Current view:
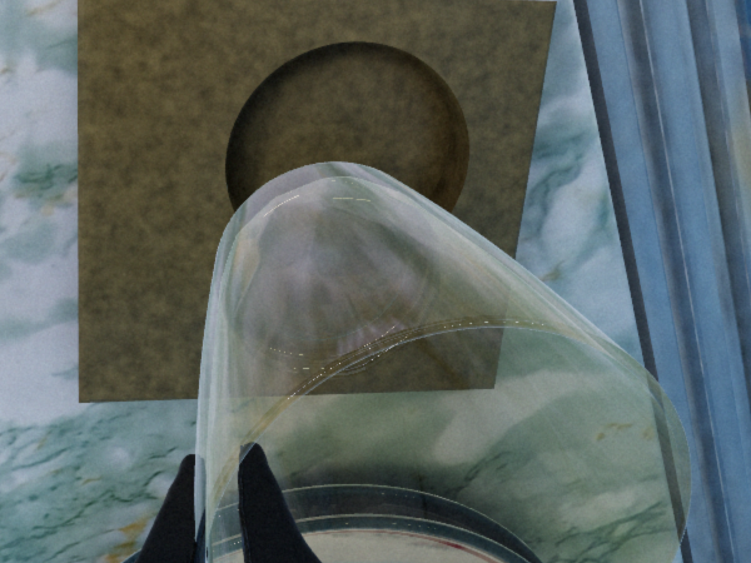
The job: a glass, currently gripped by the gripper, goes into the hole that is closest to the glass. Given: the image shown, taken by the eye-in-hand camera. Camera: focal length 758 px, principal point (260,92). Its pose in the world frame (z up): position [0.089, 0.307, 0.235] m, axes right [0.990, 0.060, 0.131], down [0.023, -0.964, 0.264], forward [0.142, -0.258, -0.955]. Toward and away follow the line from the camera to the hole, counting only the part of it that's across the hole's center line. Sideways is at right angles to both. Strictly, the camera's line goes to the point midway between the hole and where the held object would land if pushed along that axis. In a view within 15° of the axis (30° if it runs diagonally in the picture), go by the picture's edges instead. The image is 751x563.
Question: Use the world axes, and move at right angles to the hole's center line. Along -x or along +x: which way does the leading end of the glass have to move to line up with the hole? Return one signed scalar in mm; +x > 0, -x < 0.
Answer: 4
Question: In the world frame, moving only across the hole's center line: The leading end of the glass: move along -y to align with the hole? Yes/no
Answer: No
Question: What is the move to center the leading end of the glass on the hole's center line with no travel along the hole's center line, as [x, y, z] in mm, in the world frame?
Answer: [4.4, 28.7, 0.0]
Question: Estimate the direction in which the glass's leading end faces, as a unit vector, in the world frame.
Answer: [-0.01, 0.02, -1.00]
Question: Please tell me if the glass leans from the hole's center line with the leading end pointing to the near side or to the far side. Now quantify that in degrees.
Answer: 1° to the near side
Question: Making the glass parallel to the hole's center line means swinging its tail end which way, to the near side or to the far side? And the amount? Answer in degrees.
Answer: 1° to the near side
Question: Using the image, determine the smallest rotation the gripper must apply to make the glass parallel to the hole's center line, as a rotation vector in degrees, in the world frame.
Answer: [-1, 0, 0]
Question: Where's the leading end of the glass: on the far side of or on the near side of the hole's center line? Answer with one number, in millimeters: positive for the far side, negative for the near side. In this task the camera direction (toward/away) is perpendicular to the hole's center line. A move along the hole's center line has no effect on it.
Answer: 22
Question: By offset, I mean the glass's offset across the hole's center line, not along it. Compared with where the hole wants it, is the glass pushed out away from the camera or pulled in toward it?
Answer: Pushed out
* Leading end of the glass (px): (325,263)
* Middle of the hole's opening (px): (349,164)
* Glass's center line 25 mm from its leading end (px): (347,313)
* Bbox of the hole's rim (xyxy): [225, 41, 468, 276]
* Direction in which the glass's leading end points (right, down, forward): [-0.14, -0.28, 0.95]
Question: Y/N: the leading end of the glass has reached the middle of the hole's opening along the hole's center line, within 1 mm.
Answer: Yes
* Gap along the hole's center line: 1 mm
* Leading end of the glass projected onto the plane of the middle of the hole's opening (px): (324,261)
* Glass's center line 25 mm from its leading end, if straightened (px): (347,312)
